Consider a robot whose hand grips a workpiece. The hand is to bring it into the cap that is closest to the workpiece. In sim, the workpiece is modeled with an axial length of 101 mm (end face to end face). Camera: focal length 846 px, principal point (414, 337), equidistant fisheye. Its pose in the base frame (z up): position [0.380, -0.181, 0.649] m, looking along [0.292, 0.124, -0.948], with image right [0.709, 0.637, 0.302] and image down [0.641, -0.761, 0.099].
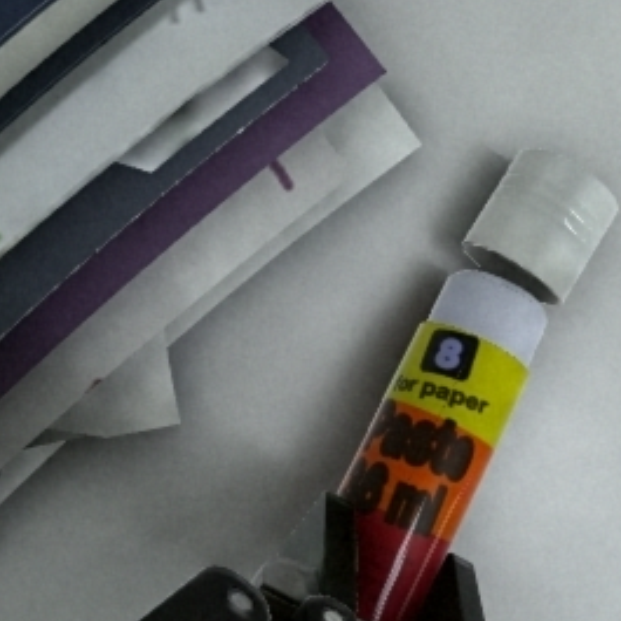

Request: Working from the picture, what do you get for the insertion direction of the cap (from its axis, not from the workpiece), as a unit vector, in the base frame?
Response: [-0.14, 0.99, 0.00]

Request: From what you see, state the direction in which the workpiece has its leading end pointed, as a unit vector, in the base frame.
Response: [-0.19, 0.97, -0.16]

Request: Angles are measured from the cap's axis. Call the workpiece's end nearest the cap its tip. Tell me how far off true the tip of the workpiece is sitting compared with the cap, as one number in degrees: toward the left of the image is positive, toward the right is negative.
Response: 6°

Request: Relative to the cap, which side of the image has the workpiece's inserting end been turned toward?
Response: Left

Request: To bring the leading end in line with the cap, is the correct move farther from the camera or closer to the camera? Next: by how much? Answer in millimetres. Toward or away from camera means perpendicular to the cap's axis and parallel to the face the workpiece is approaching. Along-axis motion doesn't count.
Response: Can't tell exactly from this view: somewhere between 10.0 mm closer and 3.0 mm farther. I'd look again from closer, or from another side.

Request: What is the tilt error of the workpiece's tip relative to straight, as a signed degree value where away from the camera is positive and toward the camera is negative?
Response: +8°

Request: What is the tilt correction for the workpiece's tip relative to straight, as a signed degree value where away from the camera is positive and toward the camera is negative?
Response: -8°

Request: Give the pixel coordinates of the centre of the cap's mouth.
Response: (511, 275)

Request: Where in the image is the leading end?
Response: (500, 293)

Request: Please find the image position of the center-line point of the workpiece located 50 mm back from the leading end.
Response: (413, 478)

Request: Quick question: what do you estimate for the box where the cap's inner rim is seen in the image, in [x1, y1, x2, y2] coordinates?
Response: [464, 244, 557, 304]

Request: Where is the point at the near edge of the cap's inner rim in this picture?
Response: (517, 264)

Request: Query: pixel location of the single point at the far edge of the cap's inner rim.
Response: (505, 283)

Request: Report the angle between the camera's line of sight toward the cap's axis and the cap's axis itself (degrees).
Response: 78 degrees

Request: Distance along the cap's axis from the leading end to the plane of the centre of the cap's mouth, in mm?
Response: 5.3 mm

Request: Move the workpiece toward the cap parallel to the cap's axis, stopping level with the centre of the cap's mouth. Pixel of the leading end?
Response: (511, 275)

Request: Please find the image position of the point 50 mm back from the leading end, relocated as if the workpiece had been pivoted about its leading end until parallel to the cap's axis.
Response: (392, 467)
